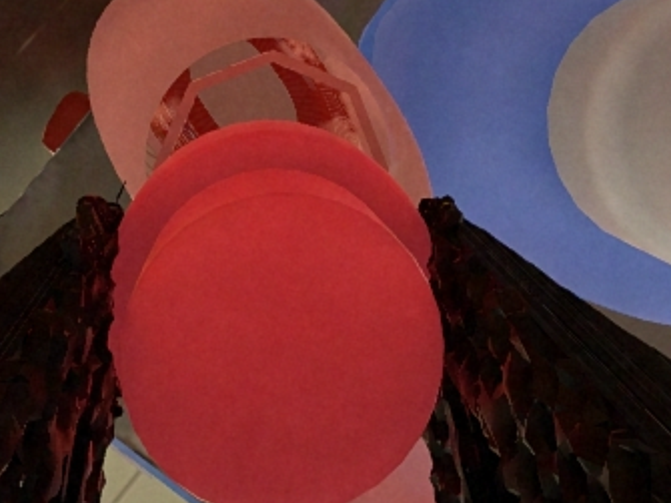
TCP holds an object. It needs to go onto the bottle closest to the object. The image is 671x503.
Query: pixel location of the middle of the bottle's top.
x=271, y=167
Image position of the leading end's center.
x=269, y=274
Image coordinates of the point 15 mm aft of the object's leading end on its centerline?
x=276, y=314
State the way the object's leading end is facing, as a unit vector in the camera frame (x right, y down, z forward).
[-0.07, 0.01, 1.00]
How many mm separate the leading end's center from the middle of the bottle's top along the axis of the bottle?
Can't tell exactly from nearly end-on: roughly 7 to 19 mm. A side view would settle it.
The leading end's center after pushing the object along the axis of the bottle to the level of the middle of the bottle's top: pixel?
x=265, y=252
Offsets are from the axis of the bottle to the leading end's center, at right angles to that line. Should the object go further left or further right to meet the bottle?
right
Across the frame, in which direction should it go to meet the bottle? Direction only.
right
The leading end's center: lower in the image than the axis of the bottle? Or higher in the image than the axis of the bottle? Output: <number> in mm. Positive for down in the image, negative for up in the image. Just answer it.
11.1
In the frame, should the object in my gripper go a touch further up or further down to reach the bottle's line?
up
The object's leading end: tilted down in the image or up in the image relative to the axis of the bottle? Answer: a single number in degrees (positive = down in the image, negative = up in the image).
1
